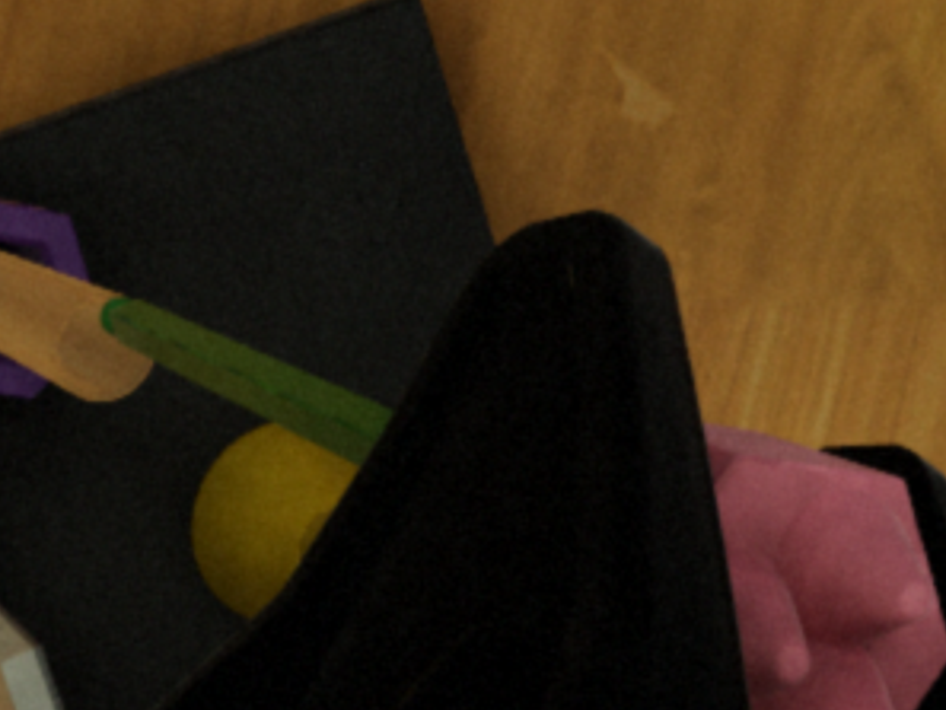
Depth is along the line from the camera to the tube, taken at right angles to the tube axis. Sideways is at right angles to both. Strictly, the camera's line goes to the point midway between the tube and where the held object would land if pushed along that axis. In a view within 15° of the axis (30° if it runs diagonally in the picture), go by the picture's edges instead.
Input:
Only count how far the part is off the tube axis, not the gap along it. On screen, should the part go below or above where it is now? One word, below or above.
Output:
below
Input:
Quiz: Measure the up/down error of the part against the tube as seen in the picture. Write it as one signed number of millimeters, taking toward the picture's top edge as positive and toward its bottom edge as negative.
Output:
+3.9 mm
